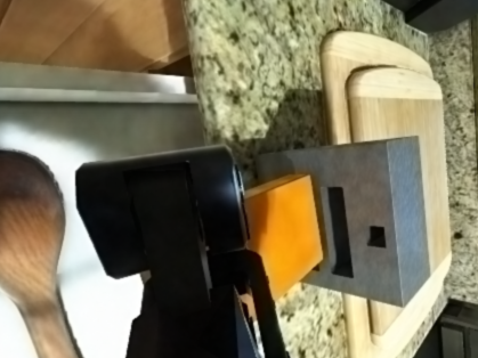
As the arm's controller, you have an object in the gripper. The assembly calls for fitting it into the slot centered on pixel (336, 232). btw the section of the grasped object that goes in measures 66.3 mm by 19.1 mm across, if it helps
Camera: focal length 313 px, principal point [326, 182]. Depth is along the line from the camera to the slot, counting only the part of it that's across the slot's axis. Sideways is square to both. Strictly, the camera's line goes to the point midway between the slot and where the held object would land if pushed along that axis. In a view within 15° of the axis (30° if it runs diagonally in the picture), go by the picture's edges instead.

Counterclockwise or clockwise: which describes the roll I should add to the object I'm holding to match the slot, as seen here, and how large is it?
Counterclockwise, 2.0°.
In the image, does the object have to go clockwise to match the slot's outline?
No.
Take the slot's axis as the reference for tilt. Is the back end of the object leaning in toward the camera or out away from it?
toward
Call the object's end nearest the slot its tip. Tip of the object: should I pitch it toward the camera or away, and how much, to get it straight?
Toward, 5.2°
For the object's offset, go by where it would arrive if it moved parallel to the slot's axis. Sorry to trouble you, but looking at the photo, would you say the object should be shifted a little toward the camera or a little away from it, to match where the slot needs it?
toward
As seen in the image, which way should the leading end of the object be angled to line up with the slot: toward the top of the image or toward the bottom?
bottom
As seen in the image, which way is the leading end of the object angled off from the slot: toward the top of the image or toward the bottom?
top
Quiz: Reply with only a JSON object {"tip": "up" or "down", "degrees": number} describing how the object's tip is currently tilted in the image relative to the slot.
{"tip": "up", "degrees": 6.9}
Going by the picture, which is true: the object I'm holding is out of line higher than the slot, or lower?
higher
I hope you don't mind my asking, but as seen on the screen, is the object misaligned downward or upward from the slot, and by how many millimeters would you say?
Upward, 20 mm
